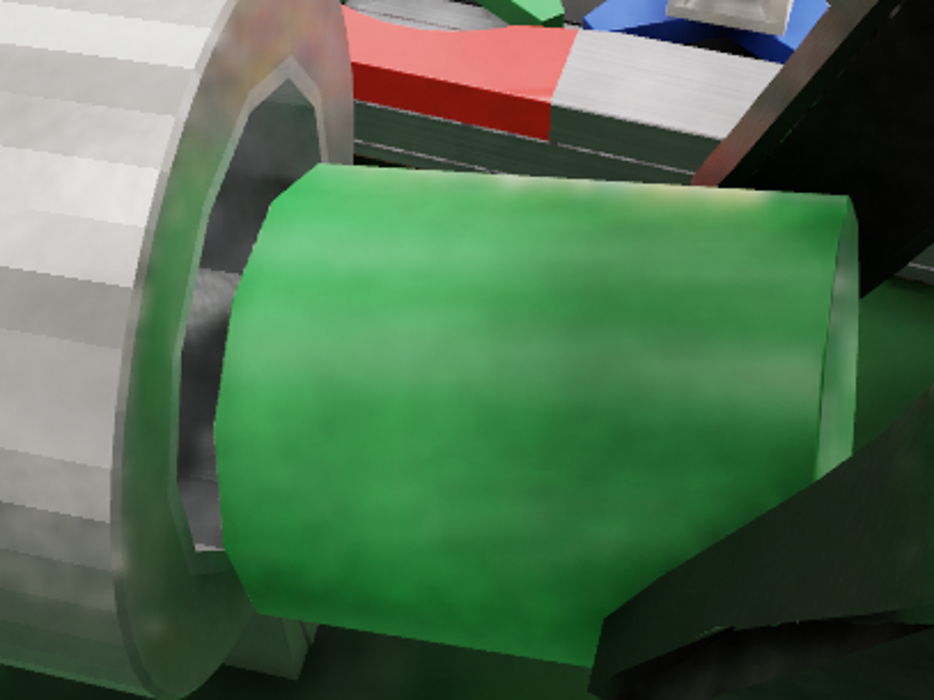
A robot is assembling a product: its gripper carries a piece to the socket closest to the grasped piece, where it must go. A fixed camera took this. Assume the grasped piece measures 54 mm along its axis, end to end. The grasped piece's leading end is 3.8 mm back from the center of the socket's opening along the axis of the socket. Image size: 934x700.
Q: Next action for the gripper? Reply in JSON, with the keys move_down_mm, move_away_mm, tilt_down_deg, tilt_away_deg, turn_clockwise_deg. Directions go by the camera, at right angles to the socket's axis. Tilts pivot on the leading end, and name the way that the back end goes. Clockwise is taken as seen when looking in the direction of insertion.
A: {"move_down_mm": -6.4, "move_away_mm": -10.2, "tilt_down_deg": 4, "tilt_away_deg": 8, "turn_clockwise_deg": 0}
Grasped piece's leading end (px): [307, 388]
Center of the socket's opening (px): [258, 316]
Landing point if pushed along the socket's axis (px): [272, 382]
